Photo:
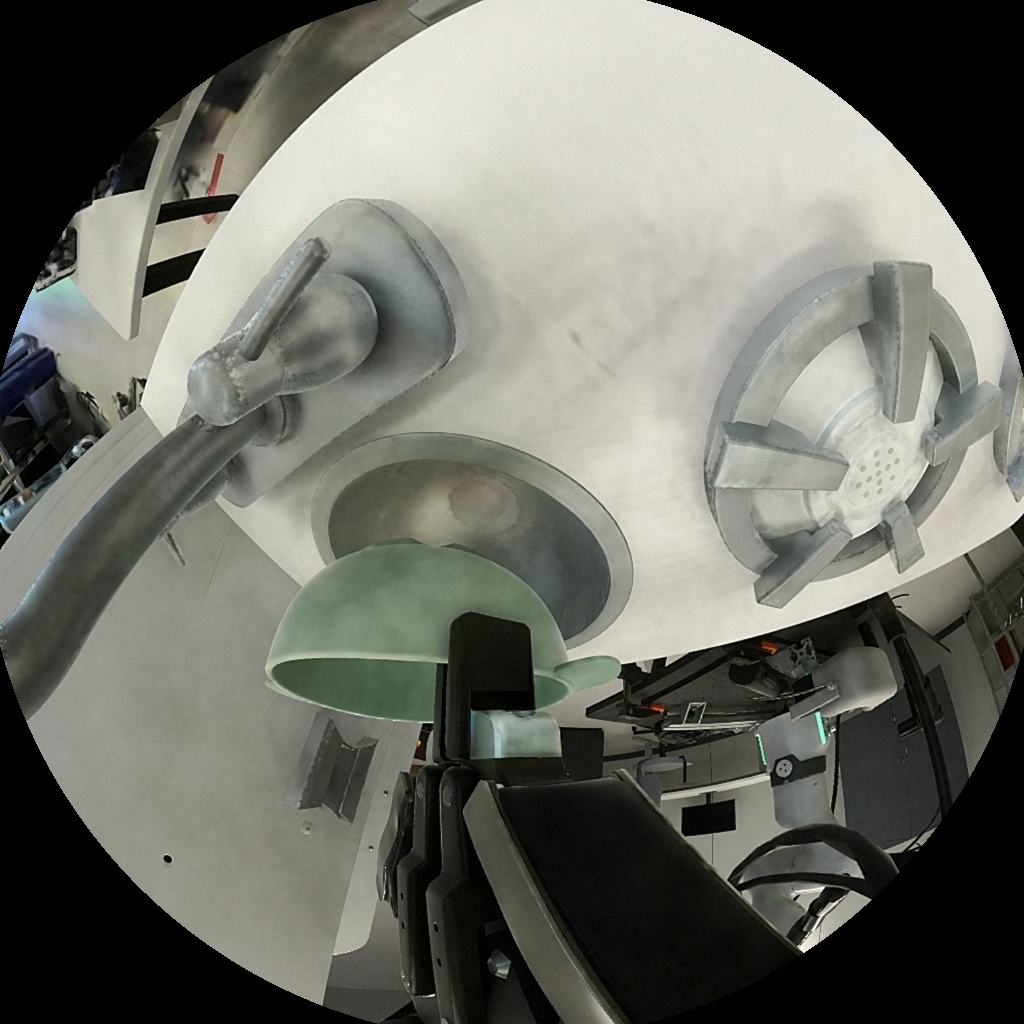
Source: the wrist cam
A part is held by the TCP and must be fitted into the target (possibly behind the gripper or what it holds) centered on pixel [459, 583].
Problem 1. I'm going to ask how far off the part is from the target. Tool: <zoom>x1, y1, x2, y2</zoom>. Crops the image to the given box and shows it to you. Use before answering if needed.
<zoom>200, 350, 720, 870</zoom>
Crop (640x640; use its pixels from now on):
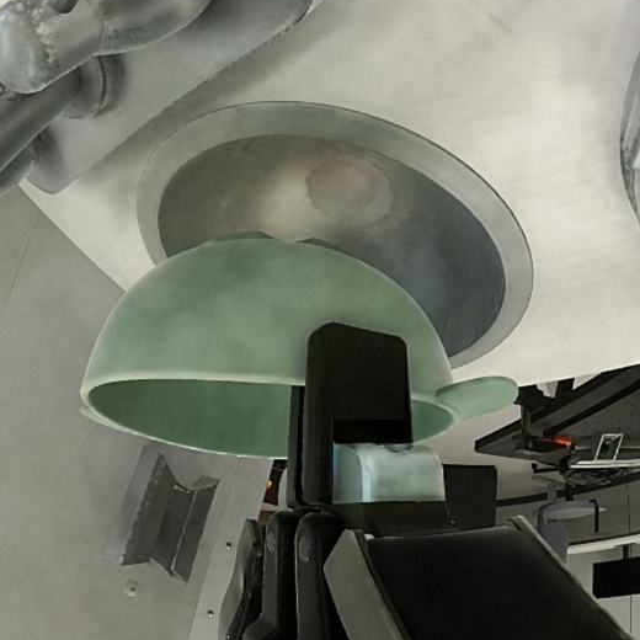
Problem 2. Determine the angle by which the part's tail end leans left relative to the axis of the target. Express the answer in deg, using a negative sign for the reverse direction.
-14
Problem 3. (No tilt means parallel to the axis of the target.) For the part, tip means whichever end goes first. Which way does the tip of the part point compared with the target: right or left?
Left
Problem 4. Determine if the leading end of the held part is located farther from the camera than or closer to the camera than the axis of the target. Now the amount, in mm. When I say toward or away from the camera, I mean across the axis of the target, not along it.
Closer, 5.6 mm
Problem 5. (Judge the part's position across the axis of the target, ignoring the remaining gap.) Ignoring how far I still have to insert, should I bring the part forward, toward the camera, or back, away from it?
I should bring it back.
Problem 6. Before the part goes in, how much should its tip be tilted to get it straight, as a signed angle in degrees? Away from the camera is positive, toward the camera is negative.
+3°
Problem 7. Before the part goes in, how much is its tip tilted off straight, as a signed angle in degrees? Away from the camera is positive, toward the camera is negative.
-3°
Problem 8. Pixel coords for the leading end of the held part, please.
[276, 288]
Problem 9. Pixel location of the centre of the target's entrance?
[319, 287]
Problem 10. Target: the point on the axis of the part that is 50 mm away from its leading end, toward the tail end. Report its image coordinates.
[270, 419]
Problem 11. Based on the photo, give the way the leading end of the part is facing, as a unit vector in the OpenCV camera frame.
[-0.07, -0.75, 0.65]
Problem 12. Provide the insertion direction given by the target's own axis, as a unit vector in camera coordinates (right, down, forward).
[0.15, -0.66, 0.73]
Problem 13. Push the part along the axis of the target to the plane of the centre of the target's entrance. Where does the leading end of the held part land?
[285, 266]
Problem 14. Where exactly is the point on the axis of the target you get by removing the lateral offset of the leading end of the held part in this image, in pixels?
[312, 309]
